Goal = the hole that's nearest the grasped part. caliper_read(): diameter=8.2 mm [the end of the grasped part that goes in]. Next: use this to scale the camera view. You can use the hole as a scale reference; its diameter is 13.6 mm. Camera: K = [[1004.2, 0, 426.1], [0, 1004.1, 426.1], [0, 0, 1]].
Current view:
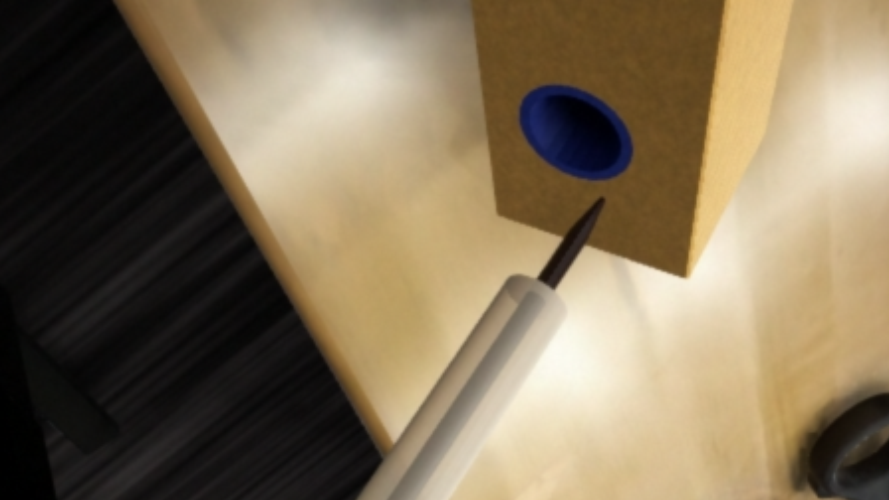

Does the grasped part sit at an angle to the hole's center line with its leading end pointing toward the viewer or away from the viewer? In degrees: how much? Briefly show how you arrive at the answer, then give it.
Leading end at (602, 199)
30 mm back along its center line: (472, 392)
If it were straight, that would be at (487, 396)
The difference has a component of 4.1 px away from the viewer
At about 3.65 px/mm, that's 4.1 / 3.65 = 1.1 mm
Its rear end leans asin(1.1 / 30) = 2° that way, so its leading end points toward the viewer
=> Toward, 2°

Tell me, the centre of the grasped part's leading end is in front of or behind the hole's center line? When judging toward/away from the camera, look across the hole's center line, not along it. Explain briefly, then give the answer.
Leading end at (602, 199), hole at (574, 134)
Gap along the axis ≈ 14.5 mm
Pushed straight in, it lands at (651, 115)
Its miss has a component of 55.4 px toward the viewer
Scale that way ≈ 5.22 px/mm
Offset = 55.4 / 5.22 = 10.6 mm
=> In front

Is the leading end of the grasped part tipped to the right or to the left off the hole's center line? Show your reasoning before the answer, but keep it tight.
Leading end at (602, 199)
30 mm back along its center line: (472, 392)
If it were straight, that would be at (487, 396)
The difference has a component of 14.8 px to the left
At about 9.06 px/mm, that's 14.8 / 9.06 = 1.6 mm
Its rear end leans asin(1.6 / 30) = 3° that way, so its leading end points to the right
=> Right

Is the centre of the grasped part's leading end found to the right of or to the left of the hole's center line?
Right
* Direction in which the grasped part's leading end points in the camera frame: [0.53, -0.78, 0.31]
